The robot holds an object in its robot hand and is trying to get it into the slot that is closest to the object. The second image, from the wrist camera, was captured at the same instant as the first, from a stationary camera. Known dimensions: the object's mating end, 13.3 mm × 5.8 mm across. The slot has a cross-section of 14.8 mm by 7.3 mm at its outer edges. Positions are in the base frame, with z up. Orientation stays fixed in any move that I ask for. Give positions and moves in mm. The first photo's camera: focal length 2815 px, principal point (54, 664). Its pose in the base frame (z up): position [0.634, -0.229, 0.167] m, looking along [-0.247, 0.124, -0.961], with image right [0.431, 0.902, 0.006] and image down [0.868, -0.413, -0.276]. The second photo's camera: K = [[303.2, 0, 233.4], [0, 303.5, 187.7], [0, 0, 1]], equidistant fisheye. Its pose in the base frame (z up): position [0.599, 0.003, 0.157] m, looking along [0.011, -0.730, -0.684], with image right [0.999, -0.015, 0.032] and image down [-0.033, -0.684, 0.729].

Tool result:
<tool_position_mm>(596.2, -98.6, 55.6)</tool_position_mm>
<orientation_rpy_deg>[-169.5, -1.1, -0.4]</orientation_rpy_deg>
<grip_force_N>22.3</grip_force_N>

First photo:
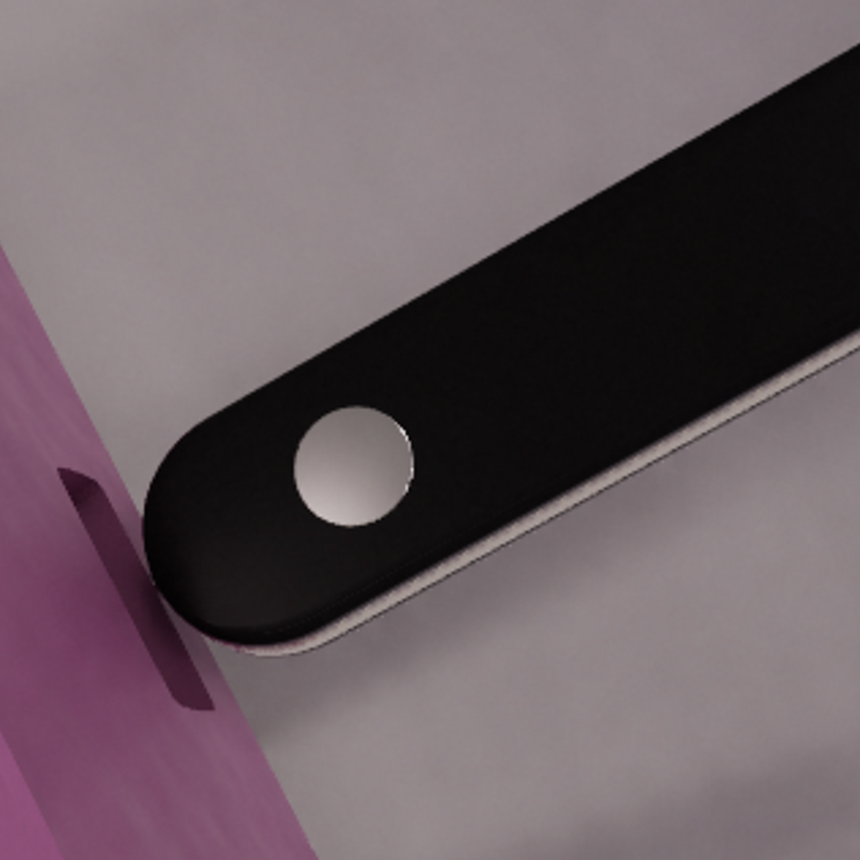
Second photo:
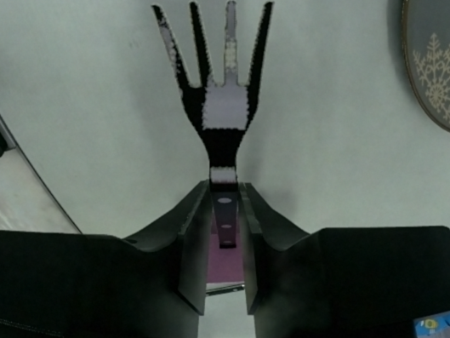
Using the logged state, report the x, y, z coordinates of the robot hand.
(596.2, -98.6, 55.6)
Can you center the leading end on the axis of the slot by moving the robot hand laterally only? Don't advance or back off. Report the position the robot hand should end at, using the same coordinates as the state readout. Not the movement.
(595.9, -99.3, 57.2)
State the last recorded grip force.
22.3 N
